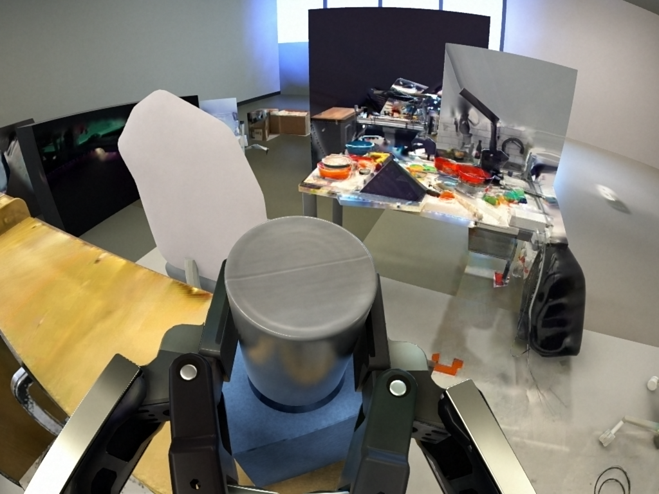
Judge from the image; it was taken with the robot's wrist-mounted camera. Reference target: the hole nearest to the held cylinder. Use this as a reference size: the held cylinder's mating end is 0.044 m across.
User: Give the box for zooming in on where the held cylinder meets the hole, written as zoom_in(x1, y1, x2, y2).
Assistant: zoom_in(200, 144, 550, 494)
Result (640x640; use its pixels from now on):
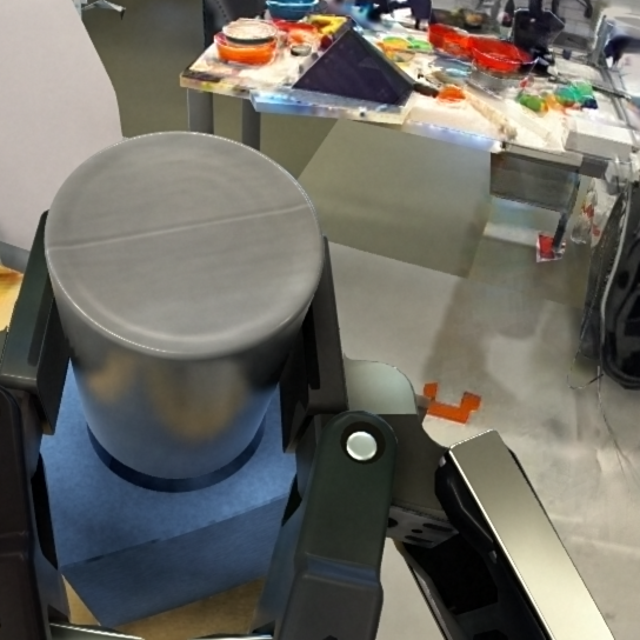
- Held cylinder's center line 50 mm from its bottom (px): (184, 273)
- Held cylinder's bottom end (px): (172, 391)
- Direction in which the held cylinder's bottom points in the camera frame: [-0.13, 0.67, 0.73]
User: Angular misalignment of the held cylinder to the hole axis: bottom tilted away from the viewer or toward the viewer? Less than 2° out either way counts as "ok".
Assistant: Away
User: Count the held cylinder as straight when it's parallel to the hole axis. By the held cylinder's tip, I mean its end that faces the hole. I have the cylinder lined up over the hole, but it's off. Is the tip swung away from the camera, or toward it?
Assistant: Away from the camera.
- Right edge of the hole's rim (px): (265, 400)
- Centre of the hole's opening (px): (175, 412)
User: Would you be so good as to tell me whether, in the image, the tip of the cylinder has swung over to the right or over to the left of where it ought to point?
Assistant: It has swung 5° over to the left.
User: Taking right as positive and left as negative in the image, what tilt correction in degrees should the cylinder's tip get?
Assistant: 5°
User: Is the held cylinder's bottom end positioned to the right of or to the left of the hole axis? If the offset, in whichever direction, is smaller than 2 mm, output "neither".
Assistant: neither
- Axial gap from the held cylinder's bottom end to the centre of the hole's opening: 9.4 mm
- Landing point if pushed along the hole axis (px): (175, 413)
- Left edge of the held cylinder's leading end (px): (79, 397)
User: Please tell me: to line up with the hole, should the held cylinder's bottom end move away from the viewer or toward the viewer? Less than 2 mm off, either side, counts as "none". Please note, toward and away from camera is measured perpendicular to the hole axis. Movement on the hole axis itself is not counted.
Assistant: none
